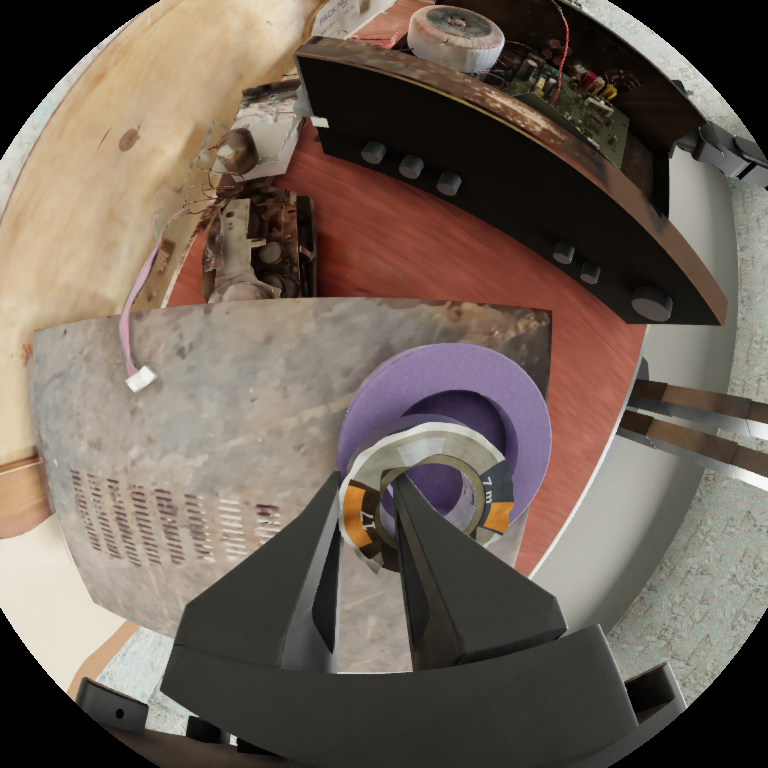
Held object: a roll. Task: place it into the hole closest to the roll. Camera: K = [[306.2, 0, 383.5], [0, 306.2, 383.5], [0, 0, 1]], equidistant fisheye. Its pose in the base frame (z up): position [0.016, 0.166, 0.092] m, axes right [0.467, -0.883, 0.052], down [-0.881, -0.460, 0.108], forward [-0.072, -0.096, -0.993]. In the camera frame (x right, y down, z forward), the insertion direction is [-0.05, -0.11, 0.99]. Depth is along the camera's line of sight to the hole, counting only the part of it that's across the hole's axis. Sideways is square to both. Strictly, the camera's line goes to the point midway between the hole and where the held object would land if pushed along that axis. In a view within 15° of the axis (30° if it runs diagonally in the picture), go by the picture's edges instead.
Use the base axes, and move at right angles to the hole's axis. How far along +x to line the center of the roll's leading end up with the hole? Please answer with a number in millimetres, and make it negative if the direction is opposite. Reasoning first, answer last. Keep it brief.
Move right ≈ 17.4 mm, along [0.84, -0.54, 0.00]
Move to the far side ≈ 2.6 mm, along [-0.54, -0.84, 0.00]
x: 17.4 × 0.84 + 2.6 × -0.54 = 13.2 mm
So: +13.2
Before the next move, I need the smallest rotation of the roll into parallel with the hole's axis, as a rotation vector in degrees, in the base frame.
[1, -1, 0]
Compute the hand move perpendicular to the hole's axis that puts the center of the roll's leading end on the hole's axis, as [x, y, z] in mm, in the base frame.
[13.3, -11.6, 0.0]
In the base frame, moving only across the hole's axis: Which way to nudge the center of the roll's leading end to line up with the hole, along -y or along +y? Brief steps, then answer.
Move right ≈ 17.4 mm, along [0.84, -0.54, 0.00]
Move to the far side ≈ 2.6 mm, along [-0.54, -0.84, 0.00]
y: 17.4 × -0.54 + 2.6 × -0.84 = -11.6 mm
So: -y
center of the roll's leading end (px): (421, 488)
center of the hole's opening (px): (454, 460)
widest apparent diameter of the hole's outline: 141 px
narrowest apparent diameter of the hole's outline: 125 px
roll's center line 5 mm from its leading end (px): (423, 493)
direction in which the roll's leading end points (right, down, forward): [-0.04, -0.09, 1.00]
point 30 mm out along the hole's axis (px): (476, 490)
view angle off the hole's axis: 26°
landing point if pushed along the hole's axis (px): (416, 476)
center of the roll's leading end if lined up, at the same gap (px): (462, 471)
